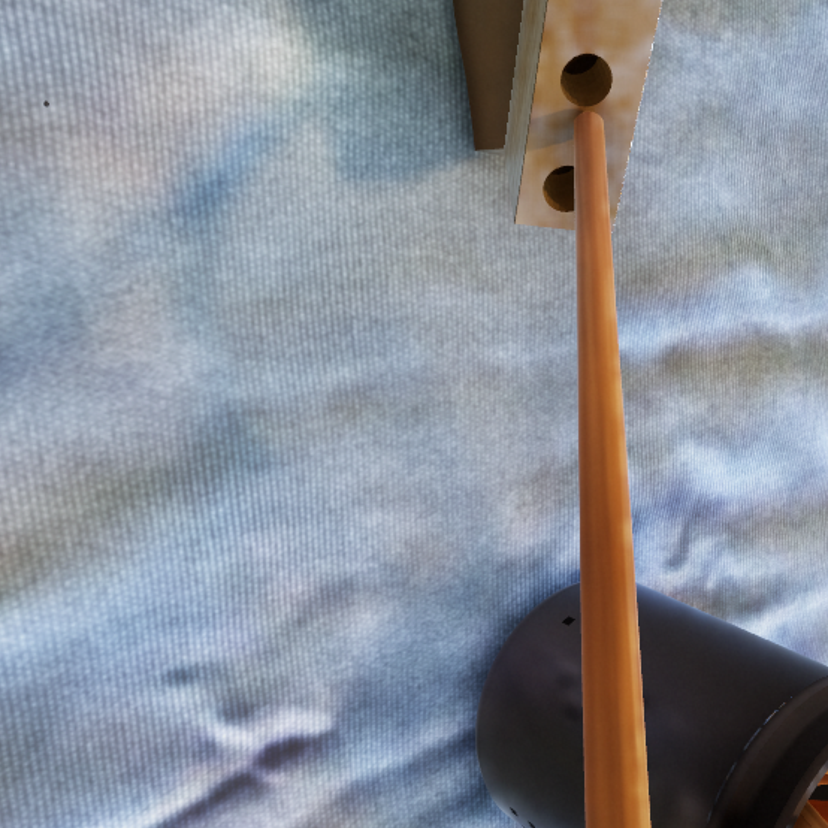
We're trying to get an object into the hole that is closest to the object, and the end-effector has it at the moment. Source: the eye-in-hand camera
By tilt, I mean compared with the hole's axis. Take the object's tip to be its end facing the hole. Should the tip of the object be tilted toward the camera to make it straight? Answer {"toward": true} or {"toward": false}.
{"toward": false}
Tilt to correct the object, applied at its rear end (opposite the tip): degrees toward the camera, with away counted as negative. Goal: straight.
13°
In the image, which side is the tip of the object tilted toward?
Right
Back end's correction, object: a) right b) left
a
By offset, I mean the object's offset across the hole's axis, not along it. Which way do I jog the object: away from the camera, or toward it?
toward
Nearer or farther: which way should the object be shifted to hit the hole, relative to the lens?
Nearer
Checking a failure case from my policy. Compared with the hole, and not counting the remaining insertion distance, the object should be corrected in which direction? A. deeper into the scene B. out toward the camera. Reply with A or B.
B
